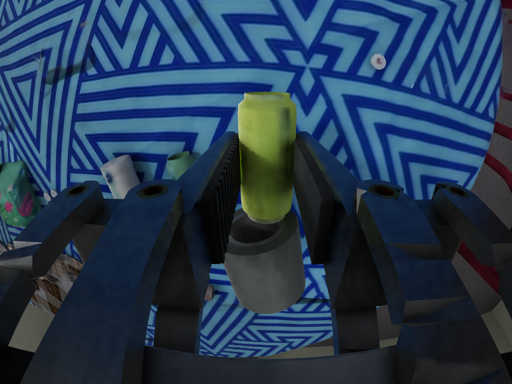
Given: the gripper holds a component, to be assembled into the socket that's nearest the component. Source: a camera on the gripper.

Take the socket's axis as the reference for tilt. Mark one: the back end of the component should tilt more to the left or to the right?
left

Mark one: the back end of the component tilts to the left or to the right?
right

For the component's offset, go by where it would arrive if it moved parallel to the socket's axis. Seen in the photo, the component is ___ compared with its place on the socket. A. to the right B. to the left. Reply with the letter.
A

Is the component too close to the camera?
No.
